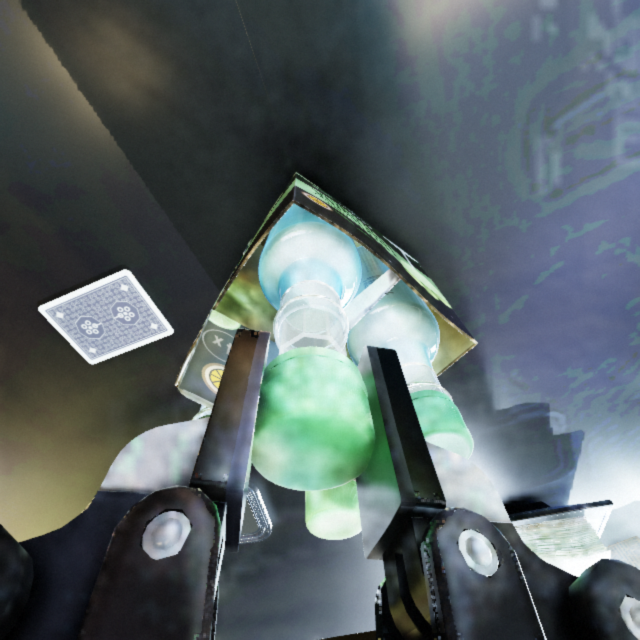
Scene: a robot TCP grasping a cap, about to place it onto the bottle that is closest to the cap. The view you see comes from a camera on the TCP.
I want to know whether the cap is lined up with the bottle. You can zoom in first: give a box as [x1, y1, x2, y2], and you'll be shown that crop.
[200, 260, 420, 480]
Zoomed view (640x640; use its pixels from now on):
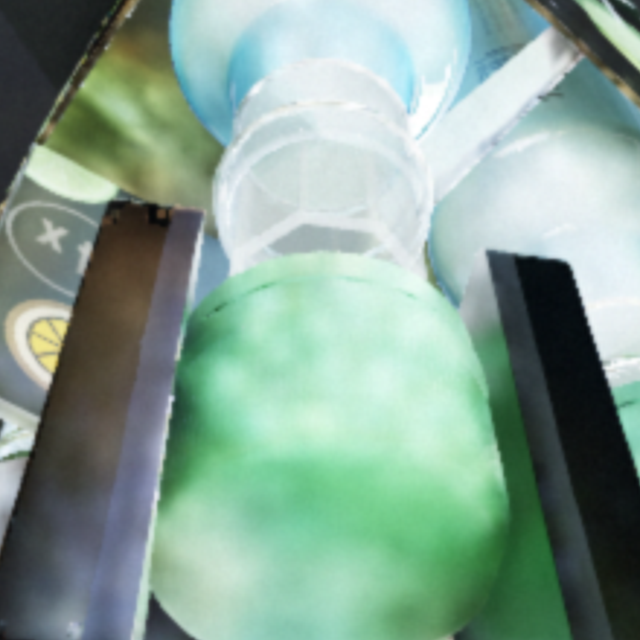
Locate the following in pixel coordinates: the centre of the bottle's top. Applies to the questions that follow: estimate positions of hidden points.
[324, 296]
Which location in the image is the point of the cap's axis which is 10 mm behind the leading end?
[325, 466]
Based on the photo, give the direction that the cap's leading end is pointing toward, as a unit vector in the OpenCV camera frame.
[-0.03, -0.50, 0.86]
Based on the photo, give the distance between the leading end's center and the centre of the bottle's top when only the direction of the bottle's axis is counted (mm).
16
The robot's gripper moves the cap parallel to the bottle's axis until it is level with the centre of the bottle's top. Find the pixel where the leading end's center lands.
[322, 261]
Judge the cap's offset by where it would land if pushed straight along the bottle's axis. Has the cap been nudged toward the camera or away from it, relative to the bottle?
Toward it
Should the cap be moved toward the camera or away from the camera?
away from the camera
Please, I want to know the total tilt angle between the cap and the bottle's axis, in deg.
0
